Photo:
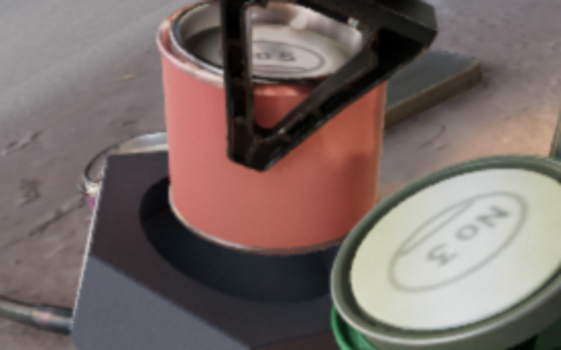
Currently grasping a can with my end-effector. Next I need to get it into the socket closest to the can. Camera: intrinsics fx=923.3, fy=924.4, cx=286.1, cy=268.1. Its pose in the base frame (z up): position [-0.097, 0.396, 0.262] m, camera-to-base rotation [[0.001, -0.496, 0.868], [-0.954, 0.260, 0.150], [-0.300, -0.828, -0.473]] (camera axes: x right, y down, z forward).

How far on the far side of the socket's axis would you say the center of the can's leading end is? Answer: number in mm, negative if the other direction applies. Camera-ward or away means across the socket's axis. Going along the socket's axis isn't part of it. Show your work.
Leading end at (274, 194), socket at (246, 231)
Gap along the axis ≈ 19.7 mm
Pushed straight in, it lands at (260, 234)
Its miss has a component of 1.5 px further from the camera
Scale that way ≈ 1.41 px/mm
Offset = 1.5 / 1.41 = 1.1 mm
=> +1.1
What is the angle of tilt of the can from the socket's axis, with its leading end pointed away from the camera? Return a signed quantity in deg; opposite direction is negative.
+3
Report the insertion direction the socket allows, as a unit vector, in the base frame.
[0.12, 0.56, -0.82]
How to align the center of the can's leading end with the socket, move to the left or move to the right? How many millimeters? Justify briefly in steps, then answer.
Leading end at (274, 194), socket at (246, 231)
Gap along the axis ≈ 19.7 mm
Pushed straight in, it lands at (260, 234)
Its miss has a component of 13.9 px to the right
Scale that way ≈ 2.52 px/mm
Offset = 13.9 / 2.52 = 5.5 mm
=> 5.5 mm left
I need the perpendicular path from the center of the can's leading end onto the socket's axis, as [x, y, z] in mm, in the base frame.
[-0.4, 4.6, 3.1]
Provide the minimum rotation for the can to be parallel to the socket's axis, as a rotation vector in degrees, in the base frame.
[15, -1, 2]
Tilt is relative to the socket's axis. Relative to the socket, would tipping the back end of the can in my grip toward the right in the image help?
Yes
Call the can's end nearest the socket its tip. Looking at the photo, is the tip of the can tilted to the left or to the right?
To the right.
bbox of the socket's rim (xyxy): [139, 169, 349, 303]
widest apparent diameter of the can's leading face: 210 px
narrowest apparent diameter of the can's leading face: 112 px
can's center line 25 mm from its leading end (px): (275, 137)
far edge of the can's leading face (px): (290, 143)
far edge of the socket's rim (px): (265, 179)
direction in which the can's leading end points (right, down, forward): [-0.03, 0.80, 0.60]
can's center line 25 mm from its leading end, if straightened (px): (293, 139)
